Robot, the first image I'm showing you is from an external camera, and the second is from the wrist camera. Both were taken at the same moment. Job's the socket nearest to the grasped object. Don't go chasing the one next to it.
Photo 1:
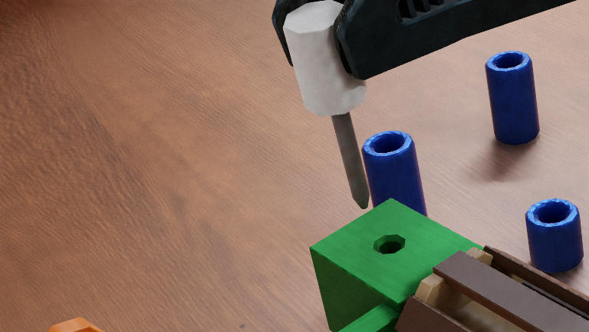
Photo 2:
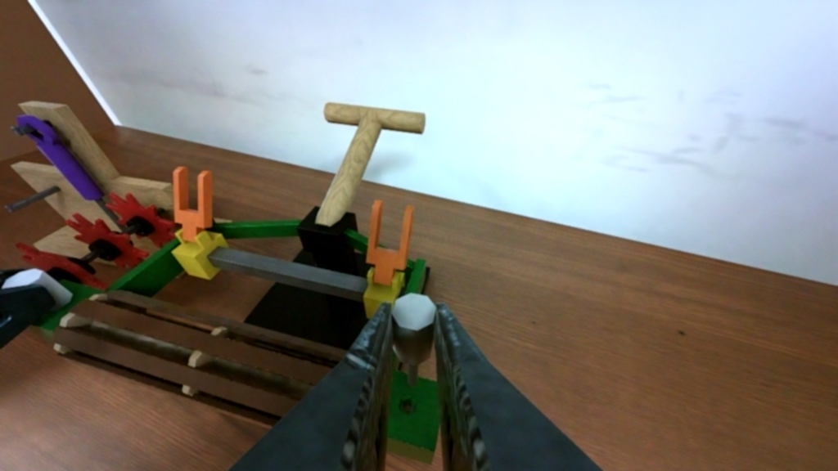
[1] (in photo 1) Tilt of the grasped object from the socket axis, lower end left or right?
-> right
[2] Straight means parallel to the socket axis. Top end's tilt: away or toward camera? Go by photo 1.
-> toward
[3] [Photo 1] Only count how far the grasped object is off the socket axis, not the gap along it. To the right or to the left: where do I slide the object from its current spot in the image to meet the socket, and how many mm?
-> To the right, 4 mm
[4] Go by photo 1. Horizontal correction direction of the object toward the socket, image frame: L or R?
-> R
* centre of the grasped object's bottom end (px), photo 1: (364, 207)
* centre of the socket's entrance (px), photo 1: (389, 244)
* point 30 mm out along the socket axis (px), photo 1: (368, 143)
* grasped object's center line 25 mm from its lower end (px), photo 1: (342, 124)
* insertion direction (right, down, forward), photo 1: [0.20, 0.83, 0.51]
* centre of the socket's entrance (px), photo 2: (407, 405)
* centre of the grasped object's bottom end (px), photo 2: (412, 385)
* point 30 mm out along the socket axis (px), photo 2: (407, 379)
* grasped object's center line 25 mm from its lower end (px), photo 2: (413, 356)
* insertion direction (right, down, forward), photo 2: [-0.03, 0.75, 0.66]
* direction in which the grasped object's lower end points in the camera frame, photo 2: [-0.02, 0.79, 0.62]
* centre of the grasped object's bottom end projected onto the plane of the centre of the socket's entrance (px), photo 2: (412, 396)
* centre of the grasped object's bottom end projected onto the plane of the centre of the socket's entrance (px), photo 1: (373, 250)
